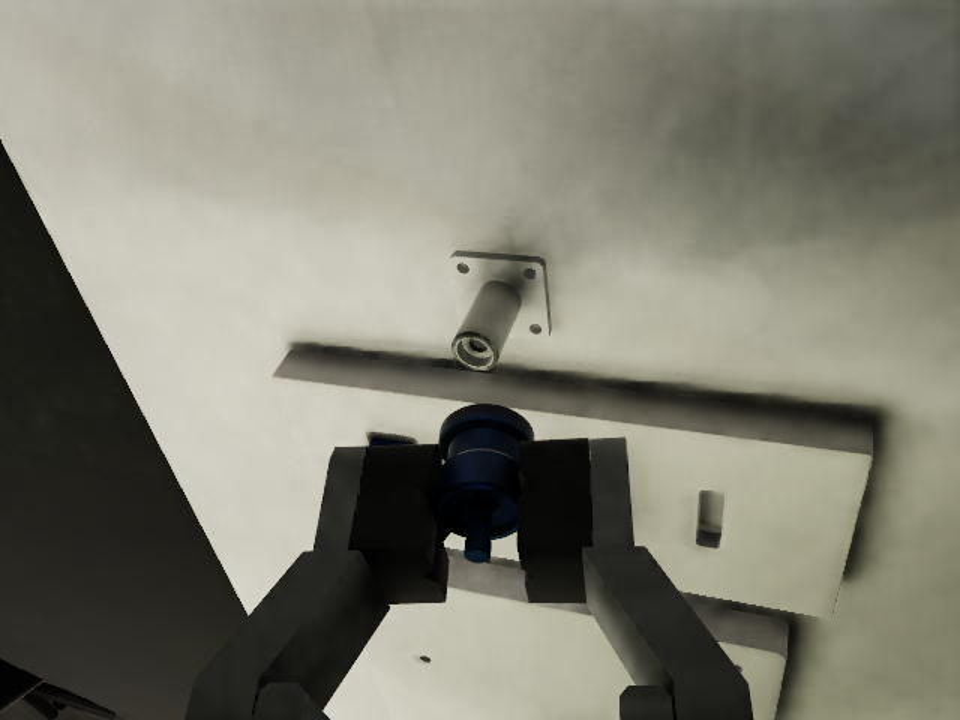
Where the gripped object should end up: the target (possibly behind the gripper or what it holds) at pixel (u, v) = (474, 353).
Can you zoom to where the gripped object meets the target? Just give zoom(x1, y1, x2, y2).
zoom(350, 270, 680, 600)
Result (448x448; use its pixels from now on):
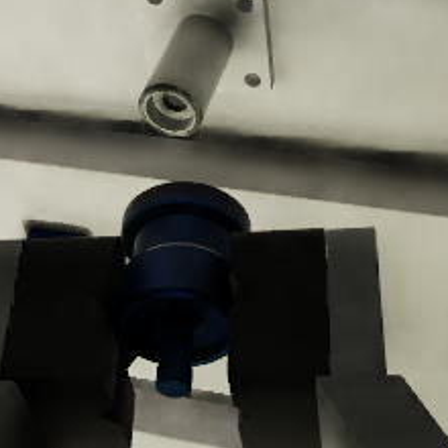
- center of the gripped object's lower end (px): (187, 223)
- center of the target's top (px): (169, 112)
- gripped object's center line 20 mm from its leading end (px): (174, 373)
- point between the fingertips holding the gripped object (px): (183, 252)
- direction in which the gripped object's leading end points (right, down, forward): [0.07, -0.67, 0.74]
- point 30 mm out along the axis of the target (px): (83, 293)
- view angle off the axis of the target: 45 degrees
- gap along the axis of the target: 18.5 mm
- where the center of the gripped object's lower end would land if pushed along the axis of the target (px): (231, 116)
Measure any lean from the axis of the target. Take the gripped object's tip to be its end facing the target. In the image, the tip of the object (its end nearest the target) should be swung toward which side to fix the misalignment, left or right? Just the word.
right
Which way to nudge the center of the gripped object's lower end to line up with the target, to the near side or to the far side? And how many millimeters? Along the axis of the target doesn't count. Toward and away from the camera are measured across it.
far side, 3.9 mm
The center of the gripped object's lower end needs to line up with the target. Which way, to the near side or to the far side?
far side
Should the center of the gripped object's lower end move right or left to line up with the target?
left
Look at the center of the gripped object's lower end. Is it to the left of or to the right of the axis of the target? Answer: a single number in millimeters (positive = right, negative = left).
7.2
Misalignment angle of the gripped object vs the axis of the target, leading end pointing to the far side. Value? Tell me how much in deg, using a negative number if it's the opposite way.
4
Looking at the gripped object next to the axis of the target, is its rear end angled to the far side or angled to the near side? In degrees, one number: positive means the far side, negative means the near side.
-4
